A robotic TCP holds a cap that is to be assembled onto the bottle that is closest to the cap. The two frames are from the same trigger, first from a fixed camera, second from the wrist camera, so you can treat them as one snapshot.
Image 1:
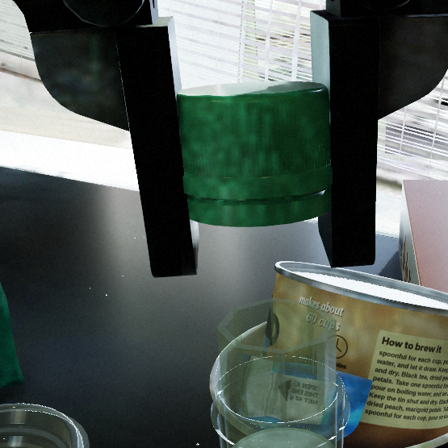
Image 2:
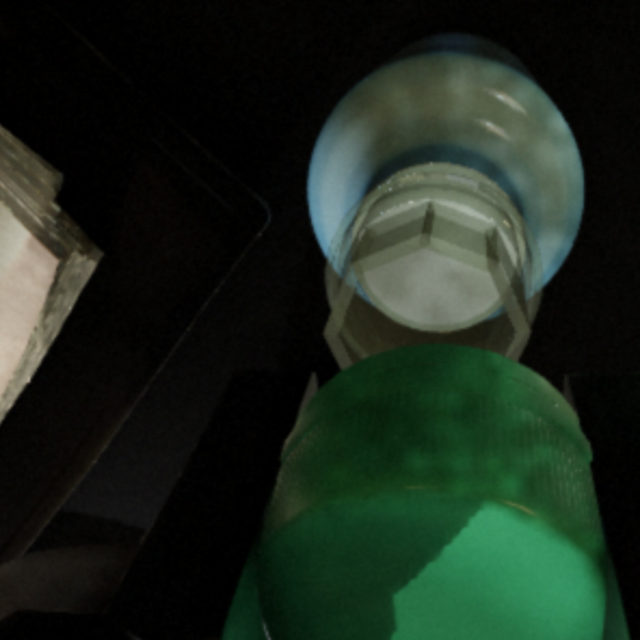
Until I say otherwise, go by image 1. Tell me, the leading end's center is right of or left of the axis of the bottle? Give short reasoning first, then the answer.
Leading end at [259, 207], bottle at [276, 323]
Gap along the axis ≈ 19.1 mm
Pushed straight on, it lands at [264, 310]
Its miss has a component of 11.6 px left
Scale that way ≈ 5.66 px/mm
Offset = 11.6 / 5.66 = 2.0 mm
Answer: Left
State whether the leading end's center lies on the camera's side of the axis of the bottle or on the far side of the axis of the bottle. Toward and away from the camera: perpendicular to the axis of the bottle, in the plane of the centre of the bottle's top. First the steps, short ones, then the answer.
Image 1: leading end at [259, 207], bottle at [276, 323]
Image 2: leading end at [438, 474], bottle at [426, 334]
Let g be the gap along the axis, d the offset away from image 1's camera, and s the offset to the right in image 1
s ≈ -2.1 mm
In image 1 it looks 19.3 mm out along the axis: 0.88 g + 0.47 d = 19.3
In image 2 it looks 11.6 mm out along the axis: 0.36 g + 0.93 d + 0.09 s = 11.6
Solving: g = 19.1 mm, d = 5.3 mm
Answer: Far side
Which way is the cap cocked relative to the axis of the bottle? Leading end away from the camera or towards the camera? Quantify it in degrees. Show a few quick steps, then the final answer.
Leading end at [259, 207]
10 mm back along its center line: [255, 144]
If it were straight, that would be at [256, 146]
The difference has a component of 1.6 px away from the camera
At about 1.65 px/mm, that's 1.6 / 1.65 = 1.0 mm
Its back end leans asin(1.0 / 10) = 6° that way, so its leading end points towards the camera
Answer: 6 degrees towards
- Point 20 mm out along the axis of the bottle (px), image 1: [272, 212]
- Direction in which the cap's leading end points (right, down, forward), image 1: [0.04, 0.89, 0.46]
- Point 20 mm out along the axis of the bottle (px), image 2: [414, 423]
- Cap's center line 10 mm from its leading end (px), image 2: [435, 552]
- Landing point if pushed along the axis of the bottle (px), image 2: [445, 382]
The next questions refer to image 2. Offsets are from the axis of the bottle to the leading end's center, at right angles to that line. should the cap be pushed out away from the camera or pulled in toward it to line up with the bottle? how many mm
pulled in toward the camera, 5.1 mm
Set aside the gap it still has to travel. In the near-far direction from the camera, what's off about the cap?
It's too far from the camera.
